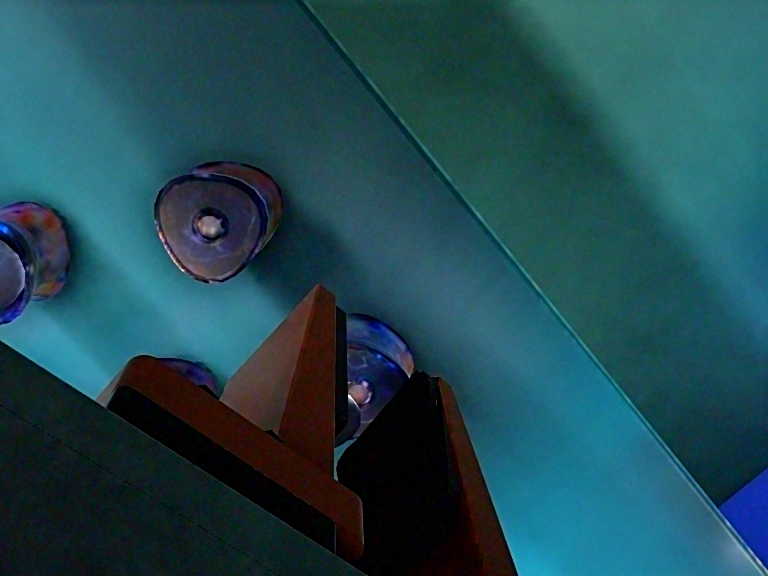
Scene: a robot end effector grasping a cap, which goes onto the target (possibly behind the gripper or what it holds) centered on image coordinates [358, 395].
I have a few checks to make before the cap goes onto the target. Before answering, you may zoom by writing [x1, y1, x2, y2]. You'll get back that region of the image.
[150, 226, 500, 576]
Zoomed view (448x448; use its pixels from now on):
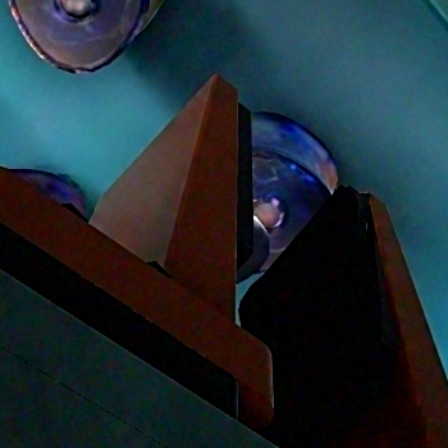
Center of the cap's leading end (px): [204, 240]
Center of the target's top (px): [266, 216]
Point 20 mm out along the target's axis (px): [260, 272]
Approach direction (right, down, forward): [0.01, -0.28, 0.96]
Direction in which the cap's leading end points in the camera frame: [0.12, -0.55, 0.83]
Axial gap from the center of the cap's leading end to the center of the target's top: 13.7 mm
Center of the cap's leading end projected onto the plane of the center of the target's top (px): [213, 204]
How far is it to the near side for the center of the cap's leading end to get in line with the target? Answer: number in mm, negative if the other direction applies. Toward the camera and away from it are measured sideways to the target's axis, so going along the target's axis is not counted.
-0.5
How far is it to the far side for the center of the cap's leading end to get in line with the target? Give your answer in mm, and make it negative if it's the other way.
0.5
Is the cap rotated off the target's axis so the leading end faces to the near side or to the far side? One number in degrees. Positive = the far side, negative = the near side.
-18
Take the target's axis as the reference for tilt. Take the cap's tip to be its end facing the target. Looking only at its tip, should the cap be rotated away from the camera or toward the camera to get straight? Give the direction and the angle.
Away from the camera, 18°
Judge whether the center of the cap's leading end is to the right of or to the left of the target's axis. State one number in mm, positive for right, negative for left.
-9.2
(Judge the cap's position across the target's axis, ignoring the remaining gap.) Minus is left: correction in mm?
9.2 mm
